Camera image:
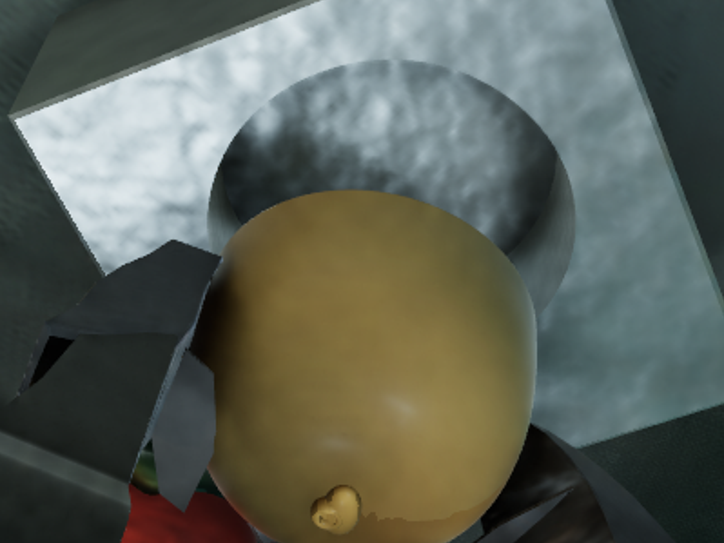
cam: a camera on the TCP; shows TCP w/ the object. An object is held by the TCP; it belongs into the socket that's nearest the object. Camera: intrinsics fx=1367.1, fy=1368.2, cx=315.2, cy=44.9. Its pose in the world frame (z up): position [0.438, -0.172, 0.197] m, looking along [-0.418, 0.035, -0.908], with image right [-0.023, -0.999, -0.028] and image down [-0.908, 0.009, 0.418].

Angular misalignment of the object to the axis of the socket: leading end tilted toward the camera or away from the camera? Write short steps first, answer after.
Leading end at [366, 314]
30 mm back along its center line: [340, 495]
If it were straight, that would be at [367, 466]
The difference has a component of 32.2 px away from the camera
At about 6.52 px/mm, that's 32.2 / 6.52 = 4.9 mm
Its rear end leans asin(4.9 / 30) = 9° that way, so its leading end points toward the camera
Answer: Toward
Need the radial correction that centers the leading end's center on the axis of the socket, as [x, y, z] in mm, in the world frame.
[9.7, -3.1, 0.0]
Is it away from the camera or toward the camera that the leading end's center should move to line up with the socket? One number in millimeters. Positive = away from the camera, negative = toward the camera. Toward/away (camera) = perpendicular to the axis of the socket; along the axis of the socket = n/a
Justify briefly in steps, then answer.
Leading end at [366, 314], socket at [387, 229]
Gap along the axis ≈ 6.5 mm
Pushed straight in, it lands at [366, 287]
Its miss has a component of 58.1 px away from the camera
Scale that way ≈ 5.99 px/mm
Offset = 58.1 / 5.99 = 9.7 mm
Answer: -9.7
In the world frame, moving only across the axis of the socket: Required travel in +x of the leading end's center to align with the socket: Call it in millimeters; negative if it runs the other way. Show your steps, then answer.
Move right ≈ 3.2 mm, along [0.01, -1.00, 0.00]
Move away from the camera ≈ -9.7 mm, along [-1.00, -0.01, 0.00]
x: 3.2 × 0.01 + -9.7 × -1.0 = 9.7 mm
Answer: 9.7
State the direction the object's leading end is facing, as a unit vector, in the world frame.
[0.17, -0.11, -0.98]
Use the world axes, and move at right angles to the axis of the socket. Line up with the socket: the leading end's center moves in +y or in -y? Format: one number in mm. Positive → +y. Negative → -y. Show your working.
Move right ≈ 3.2 mm, along [0.01, -1.00, 0.00]
Move away from the camera ≈ -9.7 mm, along [-1.00, -0.01, 0.00]
y: 3.2 × -1.0 + -9.7 × -0.01 = -3.1 mm
Answer: -3.1
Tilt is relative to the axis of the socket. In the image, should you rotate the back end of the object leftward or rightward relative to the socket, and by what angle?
Rightward, 6°
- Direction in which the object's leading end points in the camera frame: [0.13, -0.56, 0.82]
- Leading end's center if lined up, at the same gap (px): [388, 255]
